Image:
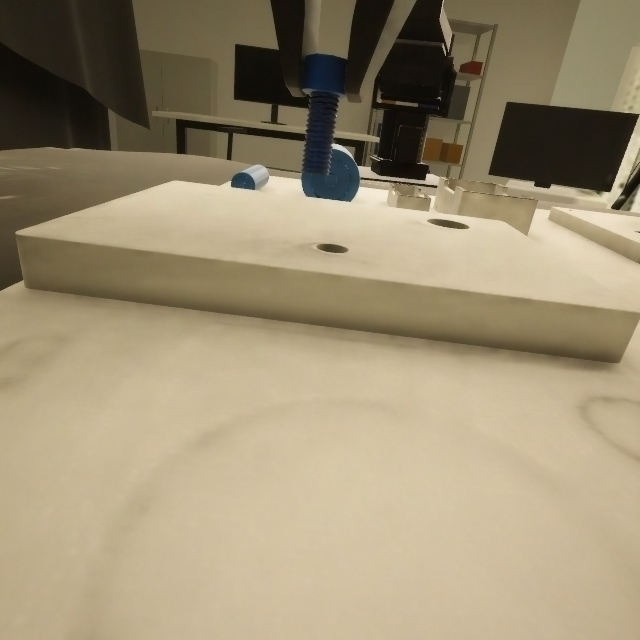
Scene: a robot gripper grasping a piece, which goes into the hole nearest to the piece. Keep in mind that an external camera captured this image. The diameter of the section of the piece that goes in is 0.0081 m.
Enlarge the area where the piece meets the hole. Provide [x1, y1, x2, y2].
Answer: [150, 40, 460, 350]
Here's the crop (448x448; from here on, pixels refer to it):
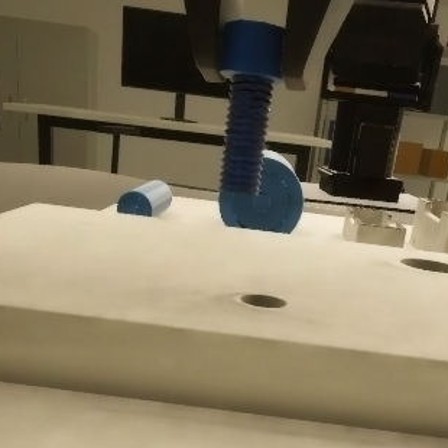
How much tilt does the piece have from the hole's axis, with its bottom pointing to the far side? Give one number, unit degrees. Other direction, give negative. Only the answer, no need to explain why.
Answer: -6
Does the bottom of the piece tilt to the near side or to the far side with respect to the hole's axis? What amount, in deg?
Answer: near side, 6 degrees
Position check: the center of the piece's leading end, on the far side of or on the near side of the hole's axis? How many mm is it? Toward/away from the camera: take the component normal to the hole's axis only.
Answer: far side, 8 mm
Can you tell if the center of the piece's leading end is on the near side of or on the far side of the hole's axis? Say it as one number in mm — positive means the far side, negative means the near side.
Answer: +8
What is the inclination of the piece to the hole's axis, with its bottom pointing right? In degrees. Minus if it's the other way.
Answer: -1
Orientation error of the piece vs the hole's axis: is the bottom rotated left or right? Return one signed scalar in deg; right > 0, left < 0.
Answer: -1
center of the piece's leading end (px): [238, 192]
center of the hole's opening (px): [263, 300]
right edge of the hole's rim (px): [286, 303]
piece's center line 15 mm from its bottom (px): [249, 108]
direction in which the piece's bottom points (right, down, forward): [-0.14, 0.94, 0.32]
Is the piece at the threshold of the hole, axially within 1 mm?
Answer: no
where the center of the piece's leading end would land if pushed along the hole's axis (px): [229, 286]
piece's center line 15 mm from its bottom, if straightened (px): [246, 107]
